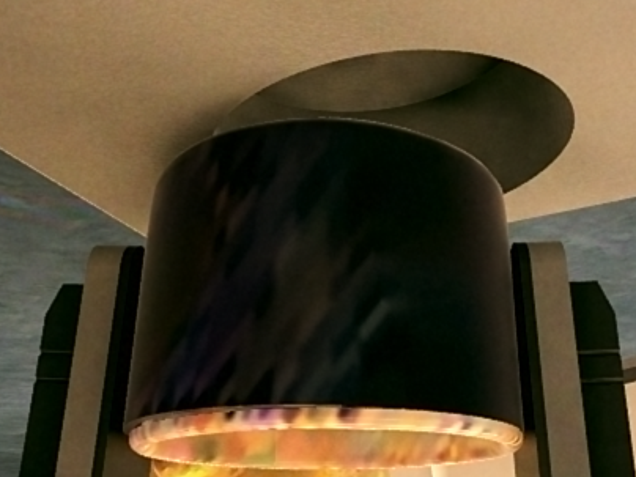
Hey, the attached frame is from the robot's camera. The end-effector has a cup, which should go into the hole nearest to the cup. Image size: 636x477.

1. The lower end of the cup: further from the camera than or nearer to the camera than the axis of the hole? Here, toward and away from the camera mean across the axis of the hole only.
Further
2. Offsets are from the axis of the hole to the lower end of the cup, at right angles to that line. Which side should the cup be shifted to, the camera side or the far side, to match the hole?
The camera side, 1.7 mm.
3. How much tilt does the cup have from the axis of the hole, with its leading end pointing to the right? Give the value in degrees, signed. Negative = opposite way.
6
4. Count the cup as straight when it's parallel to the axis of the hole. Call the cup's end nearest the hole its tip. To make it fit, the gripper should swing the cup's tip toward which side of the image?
Left
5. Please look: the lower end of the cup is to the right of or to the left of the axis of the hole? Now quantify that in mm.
Left, 10.7 mm
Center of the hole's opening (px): [388, 156]
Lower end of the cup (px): [326, 192]
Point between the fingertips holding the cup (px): [327, 273]
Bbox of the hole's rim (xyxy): [206, 49, 573, 227]
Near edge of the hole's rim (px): [386, 51]
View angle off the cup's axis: 65°
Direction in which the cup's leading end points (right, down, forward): [0.02, -0.95, 0.30]
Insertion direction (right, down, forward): [-0.09, -0.95, 0.30]
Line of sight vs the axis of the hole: 64°
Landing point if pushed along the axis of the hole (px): [324, 168]
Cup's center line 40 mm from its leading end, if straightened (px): [349, 437]
